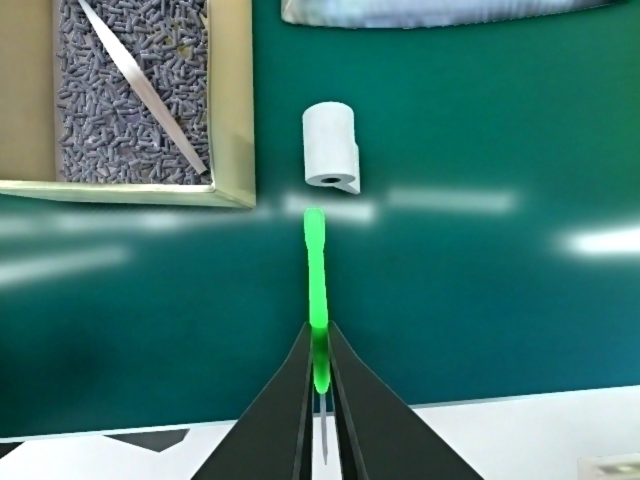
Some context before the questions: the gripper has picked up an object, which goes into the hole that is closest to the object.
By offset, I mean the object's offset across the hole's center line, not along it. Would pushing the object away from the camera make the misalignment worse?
No
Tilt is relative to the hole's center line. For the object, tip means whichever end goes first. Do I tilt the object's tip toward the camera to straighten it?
No.
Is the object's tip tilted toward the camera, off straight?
Yes.
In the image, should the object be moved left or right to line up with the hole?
Right
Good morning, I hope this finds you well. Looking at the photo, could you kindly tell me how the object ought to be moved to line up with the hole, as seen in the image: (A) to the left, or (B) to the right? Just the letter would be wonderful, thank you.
B
